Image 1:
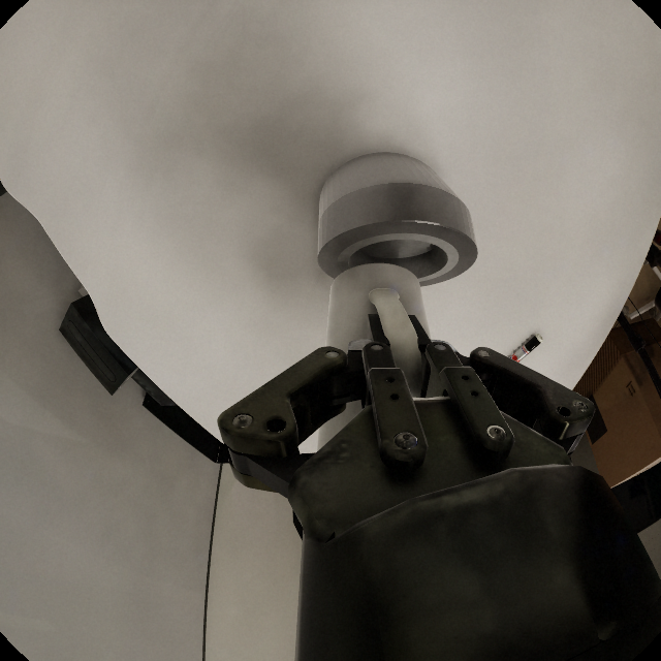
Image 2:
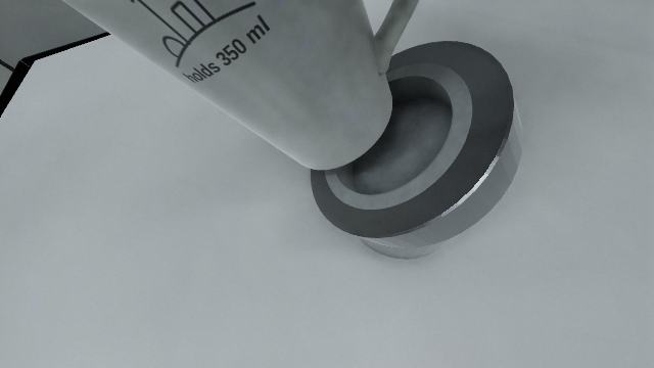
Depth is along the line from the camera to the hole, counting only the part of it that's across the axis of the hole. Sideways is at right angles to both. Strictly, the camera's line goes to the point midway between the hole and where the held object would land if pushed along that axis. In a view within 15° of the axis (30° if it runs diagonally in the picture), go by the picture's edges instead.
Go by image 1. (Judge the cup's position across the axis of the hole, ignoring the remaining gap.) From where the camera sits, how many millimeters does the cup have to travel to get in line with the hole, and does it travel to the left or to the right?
18.4 mm, to the right
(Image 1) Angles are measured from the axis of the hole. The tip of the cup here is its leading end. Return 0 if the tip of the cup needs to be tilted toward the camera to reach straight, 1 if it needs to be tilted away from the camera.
0
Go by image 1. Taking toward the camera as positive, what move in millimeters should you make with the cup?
20.7 mm
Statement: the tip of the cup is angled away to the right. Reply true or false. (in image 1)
false
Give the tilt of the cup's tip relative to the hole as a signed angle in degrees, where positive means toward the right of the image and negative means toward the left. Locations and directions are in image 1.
-2°
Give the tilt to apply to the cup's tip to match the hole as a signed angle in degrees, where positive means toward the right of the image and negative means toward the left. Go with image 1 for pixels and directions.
+2°
